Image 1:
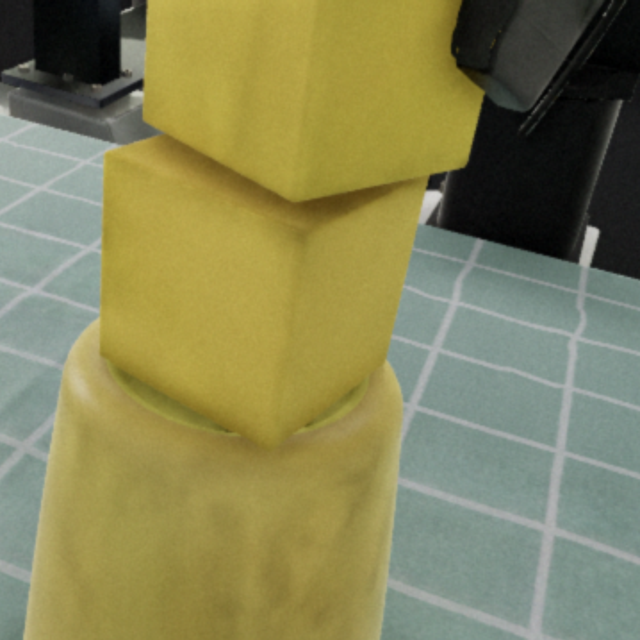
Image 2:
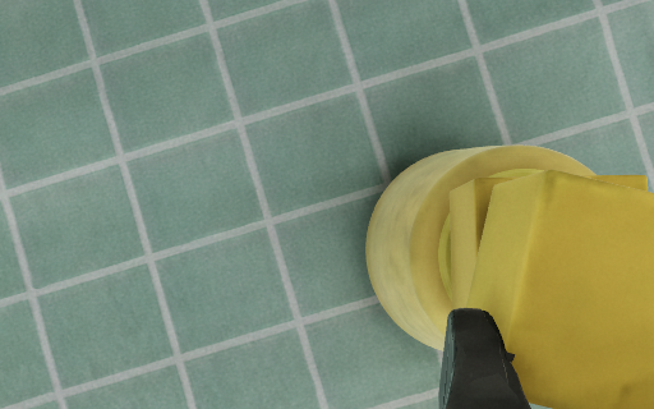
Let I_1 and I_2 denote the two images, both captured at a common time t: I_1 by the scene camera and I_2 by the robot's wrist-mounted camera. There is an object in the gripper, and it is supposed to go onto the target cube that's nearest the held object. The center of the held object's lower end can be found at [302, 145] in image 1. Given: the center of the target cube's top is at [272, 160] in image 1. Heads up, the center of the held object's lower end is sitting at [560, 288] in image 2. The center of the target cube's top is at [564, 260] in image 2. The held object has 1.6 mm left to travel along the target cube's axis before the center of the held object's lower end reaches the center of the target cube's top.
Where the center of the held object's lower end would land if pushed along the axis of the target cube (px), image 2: [557, 287]
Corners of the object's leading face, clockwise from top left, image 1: [139, 121], [309, 101], [468, 169], [293, 205]
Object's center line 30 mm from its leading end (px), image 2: [625, 305]
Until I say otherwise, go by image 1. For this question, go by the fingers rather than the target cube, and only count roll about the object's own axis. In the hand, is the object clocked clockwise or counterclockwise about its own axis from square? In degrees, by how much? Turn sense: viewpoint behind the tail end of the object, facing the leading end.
Clockwise, 12°
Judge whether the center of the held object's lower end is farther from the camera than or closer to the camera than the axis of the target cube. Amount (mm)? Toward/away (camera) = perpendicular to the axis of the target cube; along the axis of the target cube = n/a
Farther, 3.7 mm
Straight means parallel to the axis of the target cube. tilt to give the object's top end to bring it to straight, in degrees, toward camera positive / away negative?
+2°
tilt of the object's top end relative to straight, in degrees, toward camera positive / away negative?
-2°
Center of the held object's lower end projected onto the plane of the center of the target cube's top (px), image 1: [301, 155]
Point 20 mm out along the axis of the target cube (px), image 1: [291, 16]
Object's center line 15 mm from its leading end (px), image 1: [317, 39]
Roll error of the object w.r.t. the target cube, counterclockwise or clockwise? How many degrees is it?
Clockwise, 14°
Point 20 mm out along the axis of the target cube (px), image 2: [601, 264]
